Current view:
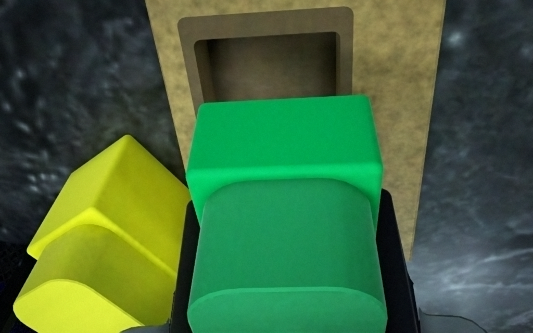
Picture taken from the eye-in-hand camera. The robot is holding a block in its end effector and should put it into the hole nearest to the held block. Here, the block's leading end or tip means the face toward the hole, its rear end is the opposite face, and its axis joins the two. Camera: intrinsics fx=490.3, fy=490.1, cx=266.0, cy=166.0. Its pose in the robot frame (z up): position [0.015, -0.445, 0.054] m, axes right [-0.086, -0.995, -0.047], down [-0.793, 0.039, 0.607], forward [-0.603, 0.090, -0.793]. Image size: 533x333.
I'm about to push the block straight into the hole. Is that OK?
Not yet. Tilt the block's rear end 7° toward the camera, pivoting on its leading end. Shift the block 4.3 mm left and 2.1 mm away from the camera. Then slide it straight in.
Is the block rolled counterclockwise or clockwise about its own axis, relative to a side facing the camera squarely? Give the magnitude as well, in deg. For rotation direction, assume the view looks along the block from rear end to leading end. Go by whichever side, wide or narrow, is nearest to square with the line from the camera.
3° counterclockwise
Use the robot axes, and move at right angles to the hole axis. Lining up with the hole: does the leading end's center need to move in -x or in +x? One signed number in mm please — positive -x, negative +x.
+1.7
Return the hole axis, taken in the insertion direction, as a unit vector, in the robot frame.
[0.00, 0.00, -1.00]
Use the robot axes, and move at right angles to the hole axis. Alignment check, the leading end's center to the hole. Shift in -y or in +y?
+y
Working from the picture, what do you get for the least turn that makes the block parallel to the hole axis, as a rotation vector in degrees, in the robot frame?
[0, 8, 0]
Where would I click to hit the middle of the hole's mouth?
(276, 152)
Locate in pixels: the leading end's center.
(291, 210)
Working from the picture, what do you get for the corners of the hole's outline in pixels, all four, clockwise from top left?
(192, 40), (340, 30), (339, 236), (229, 239)
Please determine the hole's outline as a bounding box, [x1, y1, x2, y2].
[192, 30, 340, 239]
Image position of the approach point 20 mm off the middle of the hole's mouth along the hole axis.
(273, 200)
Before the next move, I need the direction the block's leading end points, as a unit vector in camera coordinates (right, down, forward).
[0.03, -0.71, 0.71]
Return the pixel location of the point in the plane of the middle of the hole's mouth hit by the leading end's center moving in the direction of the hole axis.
(292, 146)
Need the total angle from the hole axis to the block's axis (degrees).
8
